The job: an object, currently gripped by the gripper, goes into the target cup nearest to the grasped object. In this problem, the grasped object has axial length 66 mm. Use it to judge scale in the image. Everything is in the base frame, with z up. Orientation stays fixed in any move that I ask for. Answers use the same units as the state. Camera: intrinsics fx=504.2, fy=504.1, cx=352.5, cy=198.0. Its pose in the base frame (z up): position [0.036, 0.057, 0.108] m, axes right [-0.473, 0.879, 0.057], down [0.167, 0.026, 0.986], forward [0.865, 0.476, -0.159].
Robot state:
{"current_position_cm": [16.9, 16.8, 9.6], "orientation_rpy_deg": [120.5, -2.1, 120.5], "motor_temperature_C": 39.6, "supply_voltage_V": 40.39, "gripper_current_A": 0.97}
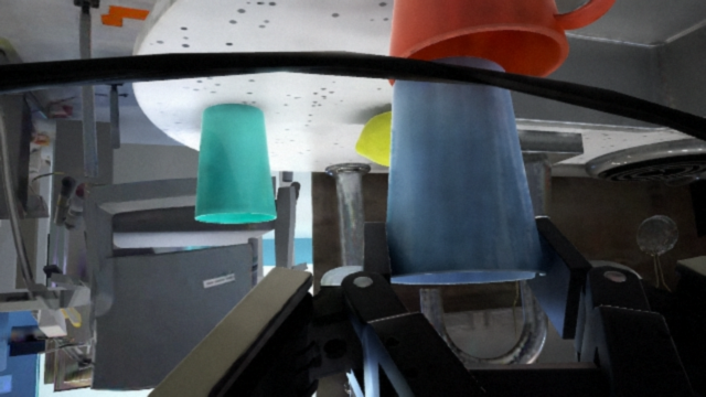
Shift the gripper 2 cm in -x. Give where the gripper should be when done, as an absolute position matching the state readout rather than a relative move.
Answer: [14.9, 16.8, 9.6]
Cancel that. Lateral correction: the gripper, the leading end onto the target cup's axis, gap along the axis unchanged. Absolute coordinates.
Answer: [16.3, 17.4, 9.6]
